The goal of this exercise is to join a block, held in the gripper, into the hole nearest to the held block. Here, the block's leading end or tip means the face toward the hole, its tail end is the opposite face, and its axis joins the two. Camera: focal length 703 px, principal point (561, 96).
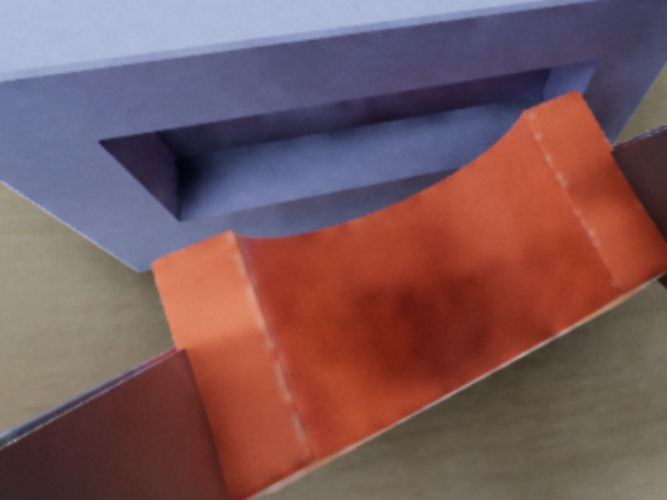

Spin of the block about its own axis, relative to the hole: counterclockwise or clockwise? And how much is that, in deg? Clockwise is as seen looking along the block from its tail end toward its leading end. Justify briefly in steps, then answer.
Across its leading end, its midline runs from (181, 282) to (559, 125)
Matched to the hole, that would run from (182, 282) to (560, 124)
So it's rolled about 0°
=> 0°

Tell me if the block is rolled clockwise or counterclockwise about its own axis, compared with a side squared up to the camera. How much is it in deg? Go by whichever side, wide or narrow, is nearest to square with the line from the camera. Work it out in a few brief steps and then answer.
Across its leading end, its midline runs from (181, 282) to (559, 125)
Square to the camera, that would run from (188, 286) to (562, 118)
So it's rolled about 6° clockwise
=> clockwise, 6°

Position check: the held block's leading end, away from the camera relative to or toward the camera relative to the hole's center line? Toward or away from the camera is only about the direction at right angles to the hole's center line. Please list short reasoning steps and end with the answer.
Leading end at (389, 196), hole at (378, 145)
Gap along the axis ≈ 7.6 mm
Pushed straight in, it lands at (381, 150)
Its miss has a component of 5.4 px away from the camera
Scale that way ≈ 2.46 px/mm
Offset = 5.4 / 2.46 = 2.2 mm
=> away

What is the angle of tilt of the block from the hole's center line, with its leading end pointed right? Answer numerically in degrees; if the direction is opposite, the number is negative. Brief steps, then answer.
Leading end at (389, 196)
20 mm back along its center line: (443, 318)
If it were straight, that would be at (414, 328)
The difference has a component of 30.7 px right
At about 7.27 px/mm, that's 30.7 / 7.27 = 4.2 mm
Its tail end leans asin(4.2 / 20) = 12° that way, so its leading end points left
=> -12

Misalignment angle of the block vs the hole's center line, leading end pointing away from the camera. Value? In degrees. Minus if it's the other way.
-1

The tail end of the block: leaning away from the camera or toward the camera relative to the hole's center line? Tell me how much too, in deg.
away, 1°

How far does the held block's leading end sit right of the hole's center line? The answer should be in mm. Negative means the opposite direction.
0.3
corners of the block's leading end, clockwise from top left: (147, 257), (578, 86), (544, 156), (207, 301)
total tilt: 12°
